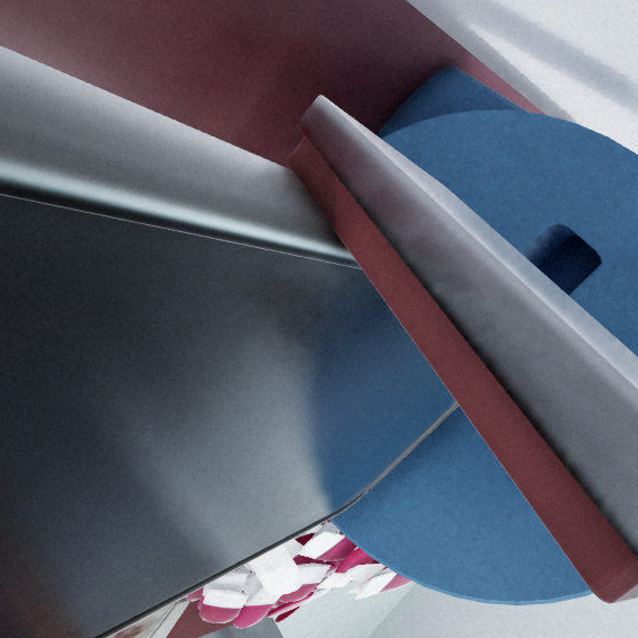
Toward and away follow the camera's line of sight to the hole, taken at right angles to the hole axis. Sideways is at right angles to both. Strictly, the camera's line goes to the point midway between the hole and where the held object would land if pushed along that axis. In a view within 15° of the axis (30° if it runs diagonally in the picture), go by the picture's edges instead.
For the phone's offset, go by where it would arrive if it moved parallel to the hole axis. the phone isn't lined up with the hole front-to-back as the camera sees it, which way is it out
back, away from the camera
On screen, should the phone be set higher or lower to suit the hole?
higher
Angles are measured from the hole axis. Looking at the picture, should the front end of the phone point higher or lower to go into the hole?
higher
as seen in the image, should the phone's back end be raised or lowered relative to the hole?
it should be lowered.
